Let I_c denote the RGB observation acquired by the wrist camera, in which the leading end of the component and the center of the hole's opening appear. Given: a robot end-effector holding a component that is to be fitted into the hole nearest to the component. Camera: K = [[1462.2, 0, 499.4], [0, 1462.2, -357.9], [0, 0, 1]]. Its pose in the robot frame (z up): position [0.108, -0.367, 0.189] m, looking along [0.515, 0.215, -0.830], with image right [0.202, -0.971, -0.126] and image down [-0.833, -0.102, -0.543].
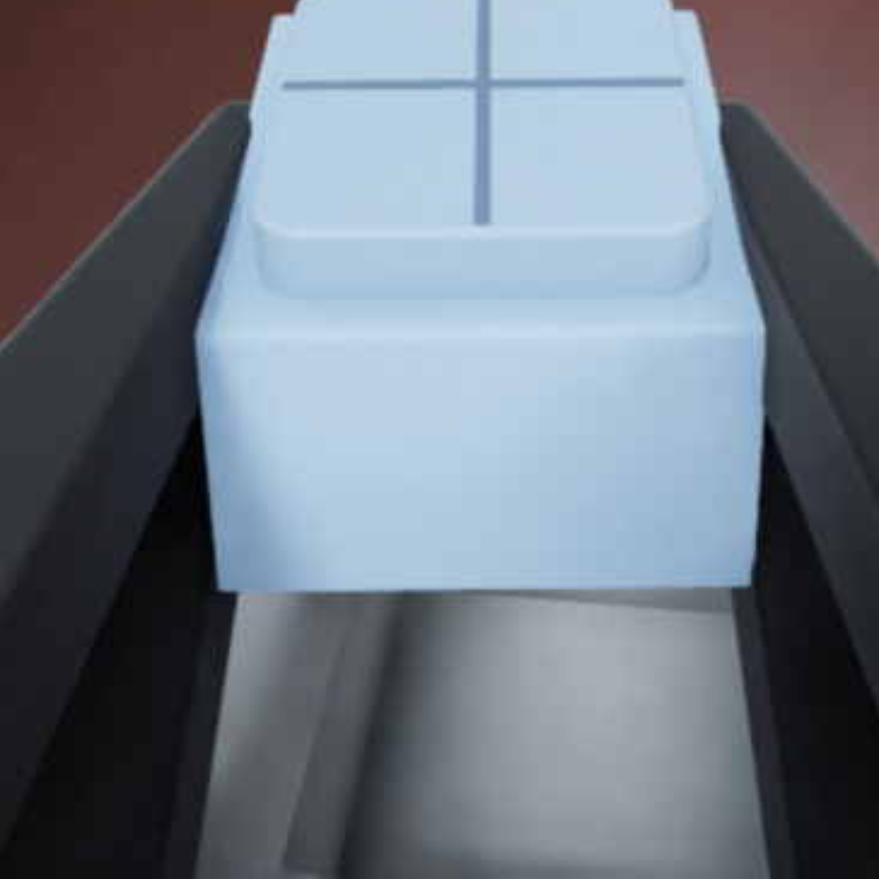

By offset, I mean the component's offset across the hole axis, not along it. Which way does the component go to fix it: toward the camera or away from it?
Away from the camera, 2 mm.

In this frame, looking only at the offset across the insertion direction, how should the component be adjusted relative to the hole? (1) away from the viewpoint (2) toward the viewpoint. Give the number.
1

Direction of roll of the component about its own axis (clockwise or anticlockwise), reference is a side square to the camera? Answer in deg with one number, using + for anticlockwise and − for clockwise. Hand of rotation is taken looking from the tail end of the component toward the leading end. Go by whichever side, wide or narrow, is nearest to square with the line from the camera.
-1

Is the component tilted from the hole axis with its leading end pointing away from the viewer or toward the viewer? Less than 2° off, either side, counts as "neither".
neither

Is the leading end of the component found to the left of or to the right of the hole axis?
Left

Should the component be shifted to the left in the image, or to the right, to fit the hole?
It should be shifted to the right.

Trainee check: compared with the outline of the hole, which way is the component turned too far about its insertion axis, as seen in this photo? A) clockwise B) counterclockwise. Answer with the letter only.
B

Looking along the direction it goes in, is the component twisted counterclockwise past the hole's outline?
Yes.

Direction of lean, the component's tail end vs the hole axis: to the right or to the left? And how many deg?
Right, 4°

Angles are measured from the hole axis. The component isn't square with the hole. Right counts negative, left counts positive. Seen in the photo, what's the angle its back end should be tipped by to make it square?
4°

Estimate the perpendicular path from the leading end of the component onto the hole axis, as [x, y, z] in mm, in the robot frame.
[2.0, -1.4, -1.3]

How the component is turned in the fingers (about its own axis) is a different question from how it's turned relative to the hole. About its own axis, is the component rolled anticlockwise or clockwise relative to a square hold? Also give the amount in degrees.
Anticlockwise, 1°
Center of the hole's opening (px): [545, 661]
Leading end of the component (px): [486, 378]
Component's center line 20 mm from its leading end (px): [483, 136]
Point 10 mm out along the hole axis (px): [535, 563]
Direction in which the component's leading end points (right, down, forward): [0.01, 0.95, 0.32]
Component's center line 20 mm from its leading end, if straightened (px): [460, 135]
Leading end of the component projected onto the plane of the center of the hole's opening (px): [519, 688]
